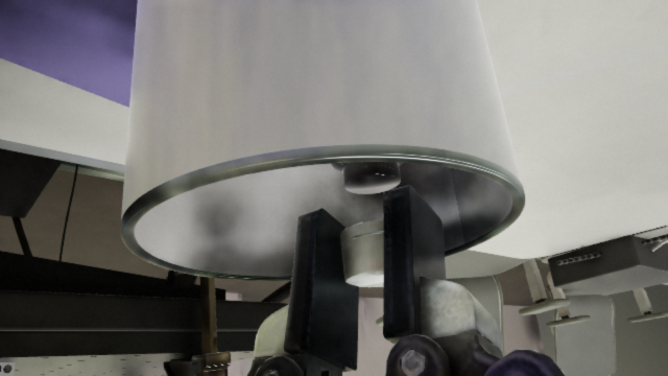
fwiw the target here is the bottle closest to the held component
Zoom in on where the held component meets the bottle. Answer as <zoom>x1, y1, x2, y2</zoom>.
<zoom>300, 140, 460, 300</zoom>
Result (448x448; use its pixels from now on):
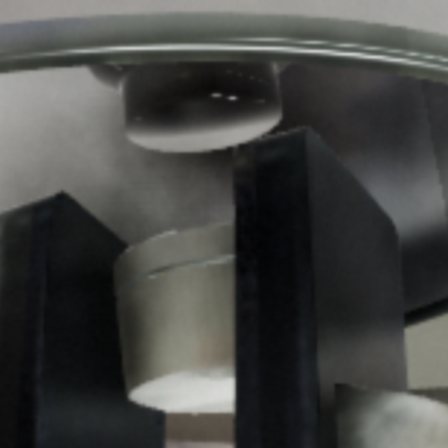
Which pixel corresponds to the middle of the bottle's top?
x=203, y=122
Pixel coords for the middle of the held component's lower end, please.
x=220, y=256
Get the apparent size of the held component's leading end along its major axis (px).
218
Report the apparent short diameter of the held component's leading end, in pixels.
65
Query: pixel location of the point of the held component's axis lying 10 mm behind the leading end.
x=232, y=355
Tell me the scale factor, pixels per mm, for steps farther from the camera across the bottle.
3.7
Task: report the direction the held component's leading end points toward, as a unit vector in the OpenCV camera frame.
[-0.08, -0.92, 0.39]
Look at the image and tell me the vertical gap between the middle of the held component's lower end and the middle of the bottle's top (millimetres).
13.3
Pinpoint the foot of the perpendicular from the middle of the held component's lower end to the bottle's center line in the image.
x=219, y=248
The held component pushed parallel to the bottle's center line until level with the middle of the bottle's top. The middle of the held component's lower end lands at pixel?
x=204, y=132
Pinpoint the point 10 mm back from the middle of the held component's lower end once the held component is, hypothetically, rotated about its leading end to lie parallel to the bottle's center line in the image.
x=233, y=355
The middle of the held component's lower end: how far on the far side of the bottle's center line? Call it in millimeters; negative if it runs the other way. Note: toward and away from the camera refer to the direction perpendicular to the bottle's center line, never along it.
2.6
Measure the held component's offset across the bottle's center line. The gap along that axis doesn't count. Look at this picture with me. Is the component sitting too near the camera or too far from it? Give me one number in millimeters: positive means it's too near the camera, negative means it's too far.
-2.6 mm
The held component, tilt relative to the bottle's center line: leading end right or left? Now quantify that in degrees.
0 deg
